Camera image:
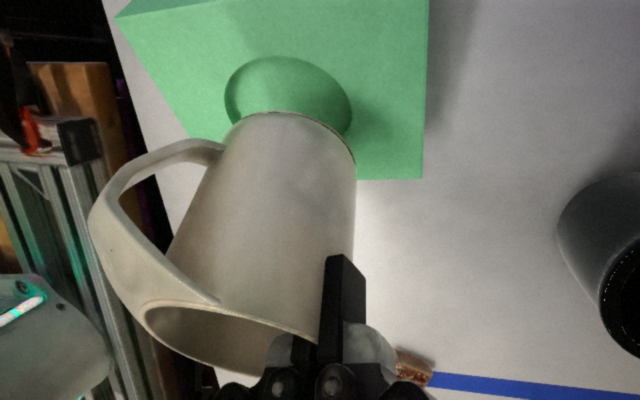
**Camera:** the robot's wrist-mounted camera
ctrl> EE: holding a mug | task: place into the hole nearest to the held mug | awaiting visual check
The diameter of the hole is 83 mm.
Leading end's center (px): (289, 165)
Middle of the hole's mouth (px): (288, 115)
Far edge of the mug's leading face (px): (277, 203)
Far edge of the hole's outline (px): (277, 157)
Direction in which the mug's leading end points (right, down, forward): [0.13, -0.77, 0.63]
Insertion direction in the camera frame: [0.14, -0.79, 0.60]
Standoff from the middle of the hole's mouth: 42.8 mm
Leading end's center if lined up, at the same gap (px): (273, 163)
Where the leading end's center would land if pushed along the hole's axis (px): (301, 116)
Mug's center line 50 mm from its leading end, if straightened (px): (269, 240)
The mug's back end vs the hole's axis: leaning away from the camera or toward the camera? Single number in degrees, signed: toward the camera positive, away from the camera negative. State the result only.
2
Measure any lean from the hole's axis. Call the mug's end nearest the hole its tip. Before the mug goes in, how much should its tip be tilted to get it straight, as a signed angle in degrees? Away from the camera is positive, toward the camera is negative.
-2°
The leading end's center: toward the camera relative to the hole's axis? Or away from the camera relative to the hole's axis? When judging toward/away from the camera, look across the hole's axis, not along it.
Toward
